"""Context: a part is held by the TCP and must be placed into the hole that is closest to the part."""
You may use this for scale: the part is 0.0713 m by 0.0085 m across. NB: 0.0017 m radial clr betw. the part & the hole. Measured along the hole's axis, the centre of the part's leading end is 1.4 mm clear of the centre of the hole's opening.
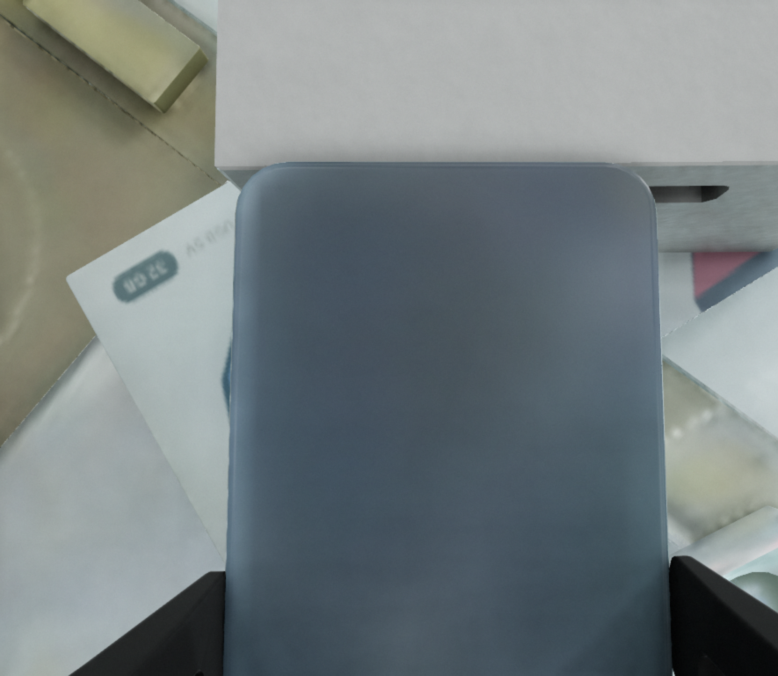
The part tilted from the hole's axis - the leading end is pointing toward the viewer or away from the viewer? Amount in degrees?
away, 1°
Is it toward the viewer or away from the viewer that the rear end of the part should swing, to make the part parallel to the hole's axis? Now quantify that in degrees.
away, 1°
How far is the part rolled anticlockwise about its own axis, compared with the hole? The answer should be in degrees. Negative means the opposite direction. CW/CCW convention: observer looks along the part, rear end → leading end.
-1
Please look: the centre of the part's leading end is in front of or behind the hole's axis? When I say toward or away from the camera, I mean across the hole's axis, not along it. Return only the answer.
in front
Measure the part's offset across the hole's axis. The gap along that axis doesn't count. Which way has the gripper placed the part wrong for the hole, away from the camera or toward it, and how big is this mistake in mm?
Toward the camera, 24.4 mm.
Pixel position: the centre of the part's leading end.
(446, 166)
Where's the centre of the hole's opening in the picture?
(541, 196)
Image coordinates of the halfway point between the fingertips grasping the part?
(448, 595)
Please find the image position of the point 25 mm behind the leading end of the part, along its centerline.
(447, 309)
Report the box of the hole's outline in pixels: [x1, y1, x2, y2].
[357, 185, 734, 205]
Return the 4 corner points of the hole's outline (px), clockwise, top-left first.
(357, 188), (734, 185), (711, 202), (365, 205)
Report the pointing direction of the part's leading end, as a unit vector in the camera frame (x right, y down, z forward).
[0.00, -1.00, 0.10]
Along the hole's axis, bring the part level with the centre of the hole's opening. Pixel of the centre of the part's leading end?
(446, 158)
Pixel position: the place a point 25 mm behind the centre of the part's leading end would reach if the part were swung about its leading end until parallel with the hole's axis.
(447, 309)
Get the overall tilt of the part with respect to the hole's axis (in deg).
1°
